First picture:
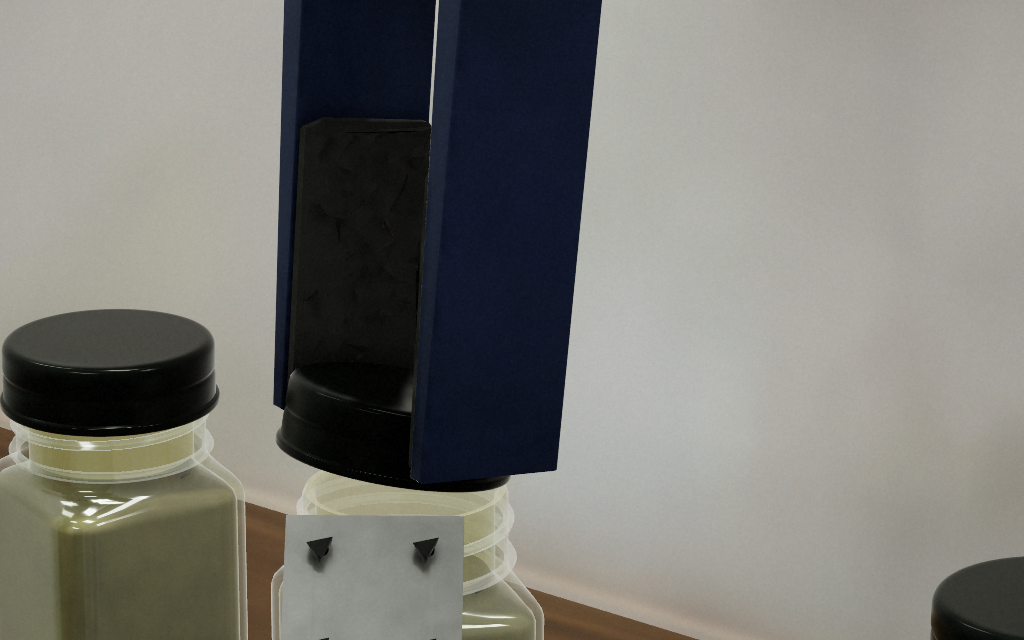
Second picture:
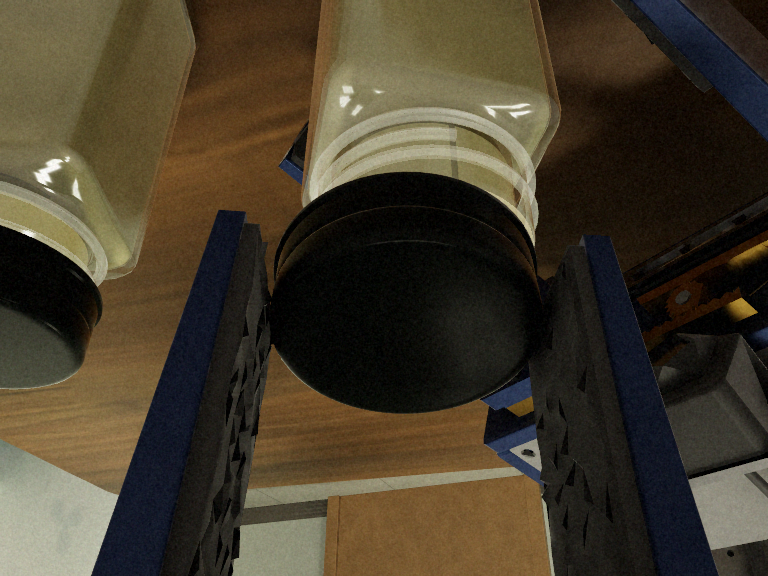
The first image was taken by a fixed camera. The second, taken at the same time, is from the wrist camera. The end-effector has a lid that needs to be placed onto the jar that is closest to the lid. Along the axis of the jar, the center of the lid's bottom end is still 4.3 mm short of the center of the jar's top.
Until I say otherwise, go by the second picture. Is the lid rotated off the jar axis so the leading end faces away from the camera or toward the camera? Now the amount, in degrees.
away, 12 degrees

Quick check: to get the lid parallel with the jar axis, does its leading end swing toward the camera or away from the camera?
toward

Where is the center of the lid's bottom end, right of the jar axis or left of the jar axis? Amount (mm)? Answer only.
left, 3.2 mm
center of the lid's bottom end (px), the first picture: (392,459)
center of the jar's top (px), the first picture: (405,487)
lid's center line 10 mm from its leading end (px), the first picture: (402,404)
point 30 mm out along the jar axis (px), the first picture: (404,322)
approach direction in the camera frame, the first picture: [0.00, 0.95, 0.30]
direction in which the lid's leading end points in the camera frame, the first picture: [-0.17, 0.97, 0.18]
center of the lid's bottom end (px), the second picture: (404,278)
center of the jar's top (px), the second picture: (423,255)
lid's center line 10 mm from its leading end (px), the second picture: (405,325)
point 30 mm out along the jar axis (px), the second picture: (429,431)
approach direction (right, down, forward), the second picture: [0.01, -0.83, 0.56]
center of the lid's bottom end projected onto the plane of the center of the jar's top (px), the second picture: (404,257)
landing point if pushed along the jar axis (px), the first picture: (392,483)
